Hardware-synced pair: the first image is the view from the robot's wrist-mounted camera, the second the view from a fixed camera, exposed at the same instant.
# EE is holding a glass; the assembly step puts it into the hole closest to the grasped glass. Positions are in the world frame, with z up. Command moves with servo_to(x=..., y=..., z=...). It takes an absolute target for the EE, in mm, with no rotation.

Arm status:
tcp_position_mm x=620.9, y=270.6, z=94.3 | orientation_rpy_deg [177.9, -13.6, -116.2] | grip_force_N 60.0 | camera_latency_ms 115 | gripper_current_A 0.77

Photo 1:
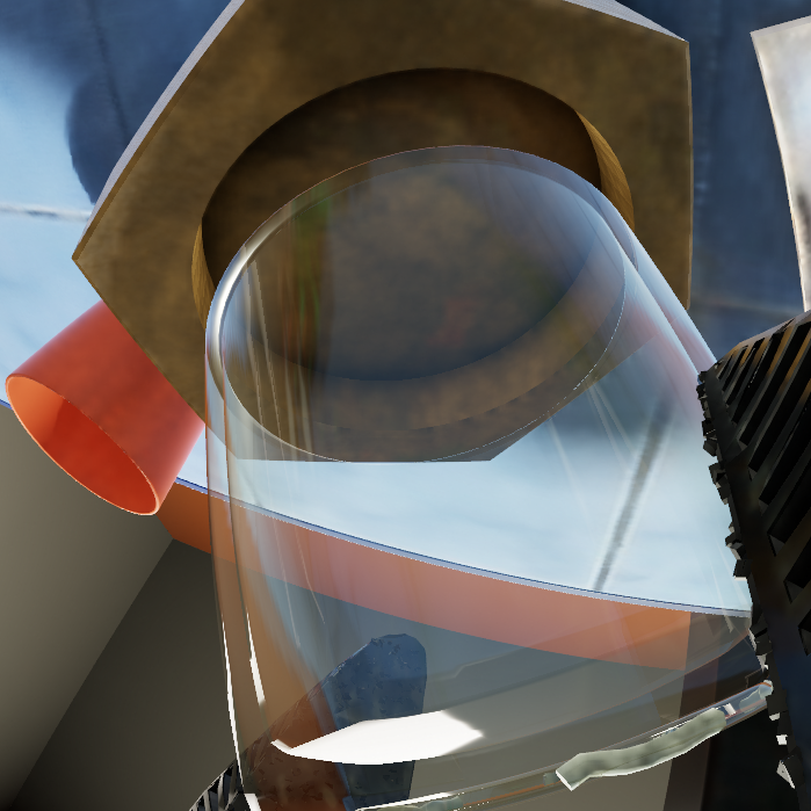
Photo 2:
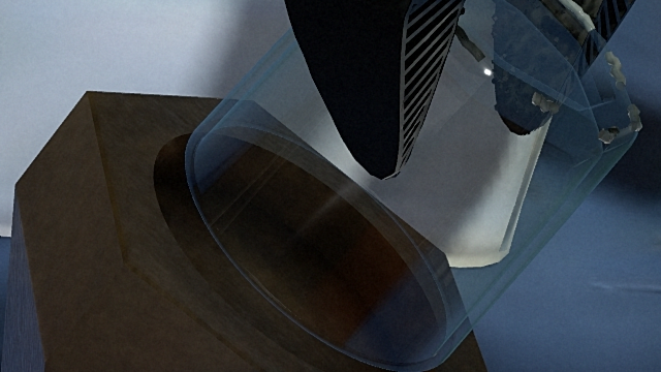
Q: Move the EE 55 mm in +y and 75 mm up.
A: servo_to(x=620.9, y=325.6, z=169.3)
